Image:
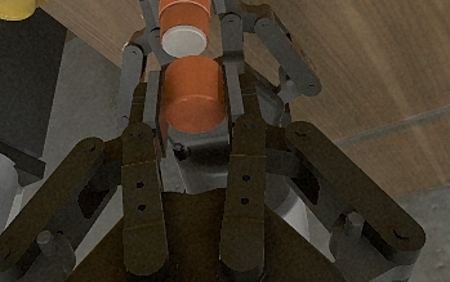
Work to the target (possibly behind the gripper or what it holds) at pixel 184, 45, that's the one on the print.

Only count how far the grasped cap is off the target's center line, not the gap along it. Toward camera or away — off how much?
2.2 mm toward the camera.
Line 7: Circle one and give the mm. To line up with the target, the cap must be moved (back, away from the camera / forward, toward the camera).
Back, away from the camera, 2.2 mm
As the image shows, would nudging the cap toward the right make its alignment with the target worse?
Yes
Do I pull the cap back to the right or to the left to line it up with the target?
left
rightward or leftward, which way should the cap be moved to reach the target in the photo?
leftward
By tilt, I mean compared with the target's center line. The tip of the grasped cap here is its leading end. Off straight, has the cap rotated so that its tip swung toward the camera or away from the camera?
Away from the camera
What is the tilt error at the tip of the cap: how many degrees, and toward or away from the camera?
3.9° away from the camera
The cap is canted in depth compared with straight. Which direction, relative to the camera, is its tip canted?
Away from the camera
